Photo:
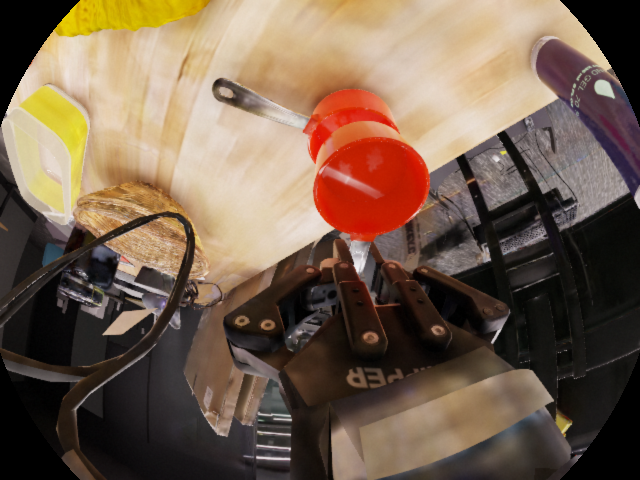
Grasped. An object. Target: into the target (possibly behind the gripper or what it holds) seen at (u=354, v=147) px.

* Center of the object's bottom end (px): (363, 165)
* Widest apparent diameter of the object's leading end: 93 px
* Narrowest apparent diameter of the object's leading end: 81 px
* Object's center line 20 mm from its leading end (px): (369, 181)
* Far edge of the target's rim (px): (358, 178)
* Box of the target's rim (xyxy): [310, 109, 398, 178]
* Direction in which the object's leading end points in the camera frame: [-0.02, -0.71, 0.70]
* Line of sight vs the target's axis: 39 degrees
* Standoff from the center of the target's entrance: 34.6 mm
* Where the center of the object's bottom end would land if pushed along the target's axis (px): (359, 133)
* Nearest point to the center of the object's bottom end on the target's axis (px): (357, 180)
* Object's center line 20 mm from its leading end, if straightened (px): (366, 189)

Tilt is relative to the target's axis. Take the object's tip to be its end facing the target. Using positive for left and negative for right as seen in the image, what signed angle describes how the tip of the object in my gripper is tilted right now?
6°

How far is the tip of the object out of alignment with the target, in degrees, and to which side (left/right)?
6 degrees, left

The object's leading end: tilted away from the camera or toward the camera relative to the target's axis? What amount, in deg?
15 degrees away

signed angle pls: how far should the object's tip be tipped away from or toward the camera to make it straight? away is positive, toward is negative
-15°

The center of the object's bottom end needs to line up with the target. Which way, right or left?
Left

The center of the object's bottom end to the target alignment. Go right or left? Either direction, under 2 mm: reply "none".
Left

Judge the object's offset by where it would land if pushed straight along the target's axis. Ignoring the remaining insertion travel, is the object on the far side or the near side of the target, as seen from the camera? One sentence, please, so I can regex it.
It is on the near side.

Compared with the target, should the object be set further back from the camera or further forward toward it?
Further back
